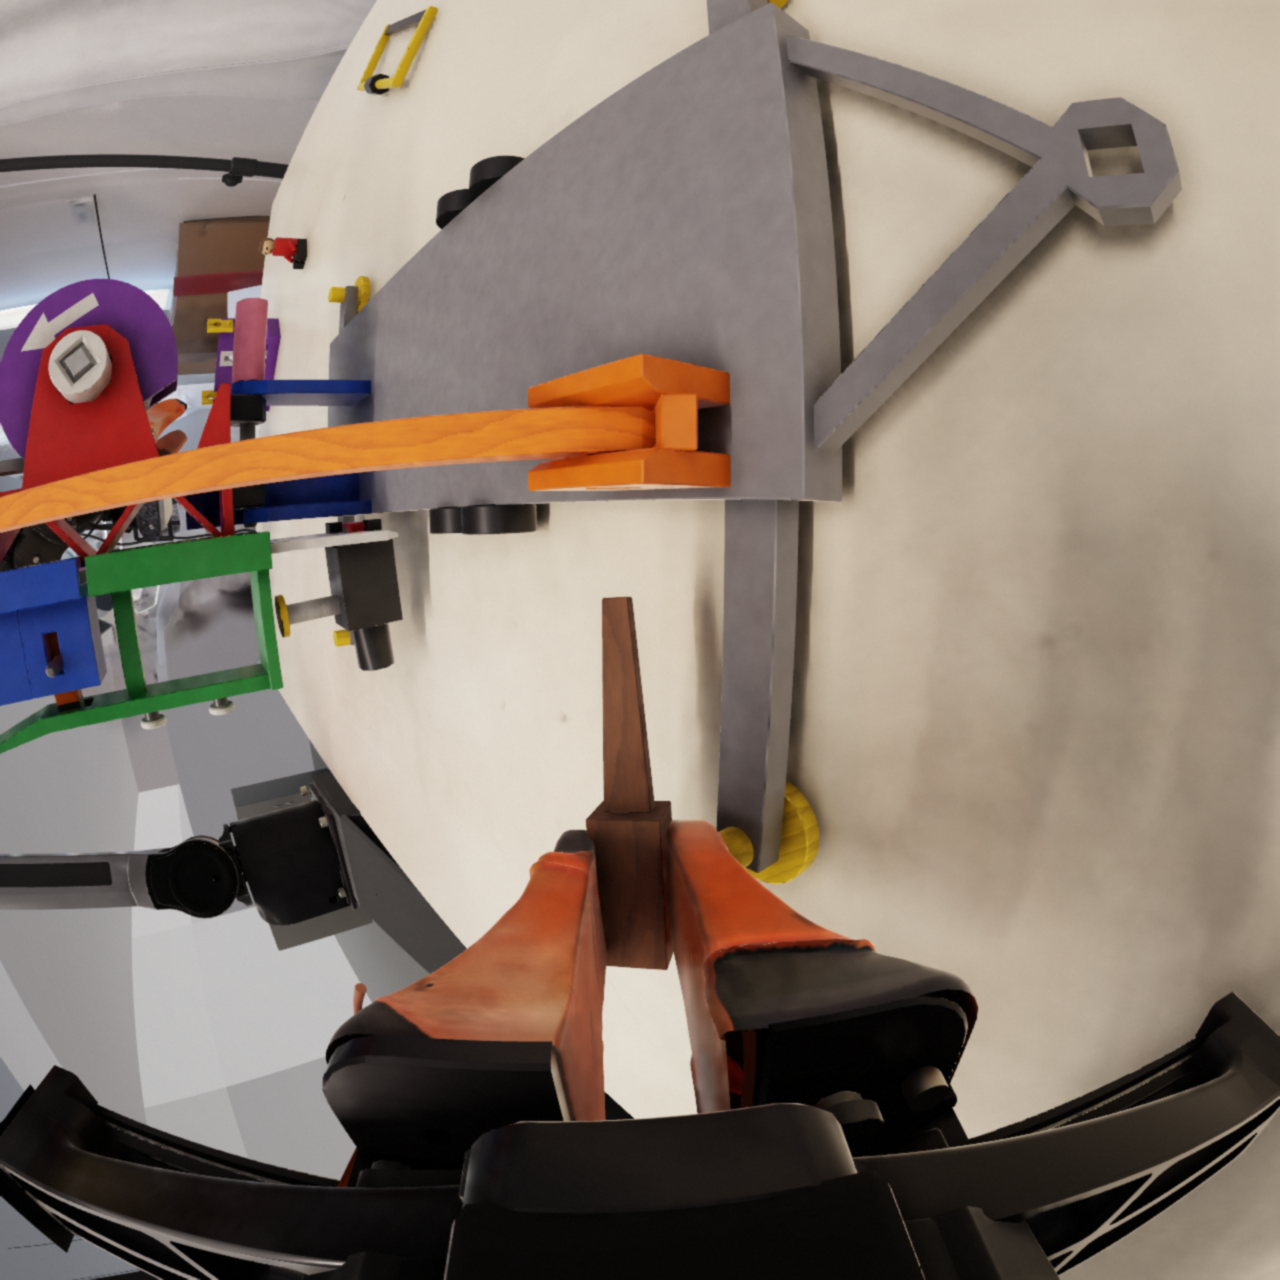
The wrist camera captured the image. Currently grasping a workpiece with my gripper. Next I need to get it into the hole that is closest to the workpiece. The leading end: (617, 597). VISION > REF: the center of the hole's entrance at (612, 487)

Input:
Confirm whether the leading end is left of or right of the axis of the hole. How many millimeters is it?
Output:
right, 0.2 mm

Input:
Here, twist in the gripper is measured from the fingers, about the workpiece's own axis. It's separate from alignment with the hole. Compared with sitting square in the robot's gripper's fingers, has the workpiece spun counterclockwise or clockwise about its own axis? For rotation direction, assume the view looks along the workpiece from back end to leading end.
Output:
counterclockwise

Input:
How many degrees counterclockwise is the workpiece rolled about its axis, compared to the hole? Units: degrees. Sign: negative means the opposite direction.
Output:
+15

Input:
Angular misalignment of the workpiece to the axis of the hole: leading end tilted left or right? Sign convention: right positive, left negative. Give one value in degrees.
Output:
-1

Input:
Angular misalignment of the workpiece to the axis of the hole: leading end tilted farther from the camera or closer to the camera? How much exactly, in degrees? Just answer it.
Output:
farther, 10 degrees

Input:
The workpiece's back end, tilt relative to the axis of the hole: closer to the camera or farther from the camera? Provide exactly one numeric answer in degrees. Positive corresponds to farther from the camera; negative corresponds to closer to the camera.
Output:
-10

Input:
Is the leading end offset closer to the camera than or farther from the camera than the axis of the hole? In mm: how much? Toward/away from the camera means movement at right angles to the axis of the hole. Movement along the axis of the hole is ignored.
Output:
Hard to tell from this view: somewhere between 9.0 mm closer and 15.0 mm farther. I'd look again from closer, or from another side.

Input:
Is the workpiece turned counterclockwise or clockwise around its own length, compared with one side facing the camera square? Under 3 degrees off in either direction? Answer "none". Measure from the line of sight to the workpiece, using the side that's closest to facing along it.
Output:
counterclockwise
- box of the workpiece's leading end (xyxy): [601, 596, 632, 598]
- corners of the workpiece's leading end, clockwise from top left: (601, 598), (627, 596), (632, 596), (606, 598)
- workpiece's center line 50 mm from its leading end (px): (632, 857)
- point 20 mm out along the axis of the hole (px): (616, 597)
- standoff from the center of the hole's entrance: 19.9 mm
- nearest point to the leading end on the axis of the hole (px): (616, 597)
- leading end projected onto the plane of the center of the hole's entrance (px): (613, 487)
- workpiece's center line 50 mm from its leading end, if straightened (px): (626, 839)
